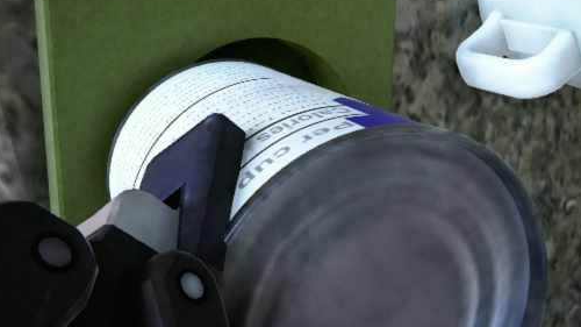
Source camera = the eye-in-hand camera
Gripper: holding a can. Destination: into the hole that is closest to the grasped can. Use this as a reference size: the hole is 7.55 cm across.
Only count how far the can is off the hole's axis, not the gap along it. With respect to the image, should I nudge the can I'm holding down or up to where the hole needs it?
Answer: up
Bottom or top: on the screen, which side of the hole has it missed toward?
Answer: bottom
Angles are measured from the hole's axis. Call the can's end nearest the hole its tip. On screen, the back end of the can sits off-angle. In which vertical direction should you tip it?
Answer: Down
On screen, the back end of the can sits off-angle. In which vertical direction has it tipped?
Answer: Up
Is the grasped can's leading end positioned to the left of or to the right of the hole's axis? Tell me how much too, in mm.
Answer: 14.6 mm left
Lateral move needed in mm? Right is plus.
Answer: 14.6 mm
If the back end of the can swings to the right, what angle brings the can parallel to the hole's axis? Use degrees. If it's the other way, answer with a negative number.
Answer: 2
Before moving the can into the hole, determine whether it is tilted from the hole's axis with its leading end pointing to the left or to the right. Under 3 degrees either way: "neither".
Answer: neither
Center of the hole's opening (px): [261, 146]
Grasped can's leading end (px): [226, 171]
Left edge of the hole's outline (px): [149, 162]
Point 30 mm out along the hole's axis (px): [295, 170]
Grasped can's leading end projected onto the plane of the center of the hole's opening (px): [220, 165]
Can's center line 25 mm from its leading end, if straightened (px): [252, 194]
